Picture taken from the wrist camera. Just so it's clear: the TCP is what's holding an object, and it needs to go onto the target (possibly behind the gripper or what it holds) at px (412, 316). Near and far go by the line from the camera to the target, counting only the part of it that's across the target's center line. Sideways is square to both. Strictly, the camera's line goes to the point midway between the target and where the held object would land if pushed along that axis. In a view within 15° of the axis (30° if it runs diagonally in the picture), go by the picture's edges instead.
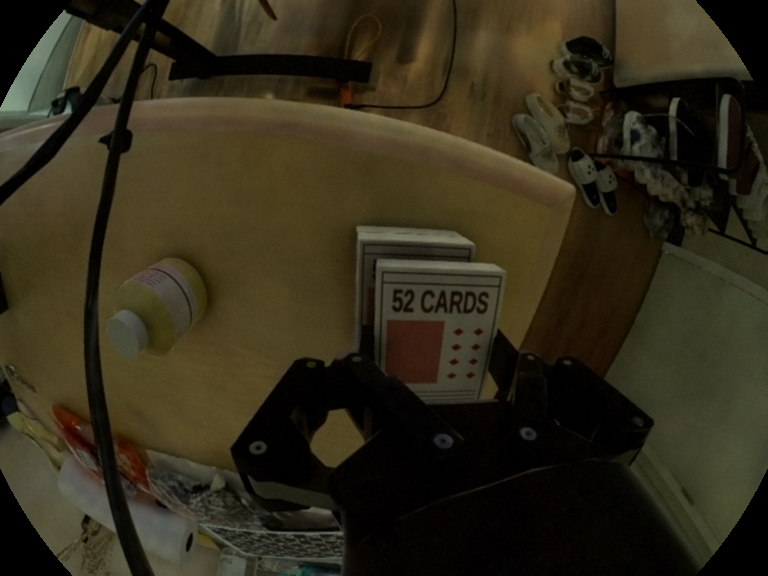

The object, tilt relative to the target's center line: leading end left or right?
Right

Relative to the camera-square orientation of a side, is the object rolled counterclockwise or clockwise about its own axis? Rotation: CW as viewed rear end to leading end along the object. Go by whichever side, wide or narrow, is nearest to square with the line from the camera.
Clockwise

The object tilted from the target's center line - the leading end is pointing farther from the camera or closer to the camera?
Farther

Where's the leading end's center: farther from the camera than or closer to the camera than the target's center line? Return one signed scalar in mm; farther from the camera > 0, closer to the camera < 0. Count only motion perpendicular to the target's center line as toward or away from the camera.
13

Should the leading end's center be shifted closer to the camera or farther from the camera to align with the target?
Closer
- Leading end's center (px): (430, 337)
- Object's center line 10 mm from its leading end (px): (433, 345)
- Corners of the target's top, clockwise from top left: (357, 238), (476, 243), (452, 374), (355, 377)
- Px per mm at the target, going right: 1.7
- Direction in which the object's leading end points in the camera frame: [-0.01, -0.29, 0.96]
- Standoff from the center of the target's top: 9 mm
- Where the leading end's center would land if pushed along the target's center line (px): (427, 329)
